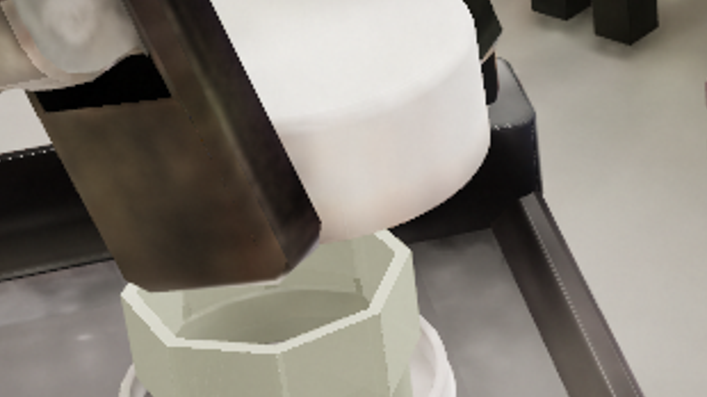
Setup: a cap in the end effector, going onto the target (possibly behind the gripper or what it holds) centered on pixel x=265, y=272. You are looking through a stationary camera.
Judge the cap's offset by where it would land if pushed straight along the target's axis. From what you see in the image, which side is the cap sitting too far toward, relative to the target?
The right
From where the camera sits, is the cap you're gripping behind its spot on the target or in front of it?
Behind
